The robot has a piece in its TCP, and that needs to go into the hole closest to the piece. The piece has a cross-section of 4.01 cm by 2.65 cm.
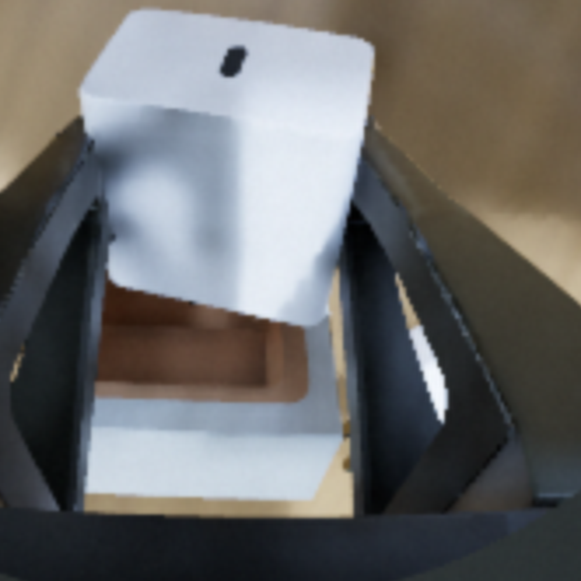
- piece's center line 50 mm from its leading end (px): [232, 107]
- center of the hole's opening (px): [178, 324]
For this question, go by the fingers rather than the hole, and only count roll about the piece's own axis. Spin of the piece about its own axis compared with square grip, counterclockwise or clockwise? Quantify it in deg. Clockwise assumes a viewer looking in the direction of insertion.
clockwise, 15 deg
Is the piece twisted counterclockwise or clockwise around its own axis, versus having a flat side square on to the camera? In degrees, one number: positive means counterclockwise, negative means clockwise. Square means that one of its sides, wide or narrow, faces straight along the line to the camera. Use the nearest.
-12
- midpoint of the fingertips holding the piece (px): [222, 143]
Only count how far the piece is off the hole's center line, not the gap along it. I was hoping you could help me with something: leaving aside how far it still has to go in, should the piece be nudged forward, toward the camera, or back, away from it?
forward
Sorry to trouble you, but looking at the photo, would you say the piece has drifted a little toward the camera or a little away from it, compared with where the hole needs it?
away
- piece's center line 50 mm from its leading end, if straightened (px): [250, 108]
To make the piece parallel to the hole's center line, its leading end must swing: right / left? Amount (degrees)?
left, 3 deg
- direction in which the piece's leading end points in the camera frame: [0.07, 0.58, 0.81]
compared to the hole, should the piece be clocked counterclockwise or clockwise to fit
counterclockwise
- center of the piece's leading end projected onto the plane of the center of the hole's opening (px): [225, 314]
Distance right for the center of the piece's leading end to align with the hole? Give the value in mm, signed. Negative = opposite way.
-9.6
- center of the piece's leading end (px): [226, 305]
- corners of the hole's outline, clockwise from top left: [82, 267], [276, 273], [284, 388], [67, 380]
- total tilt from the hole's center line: 3 deg
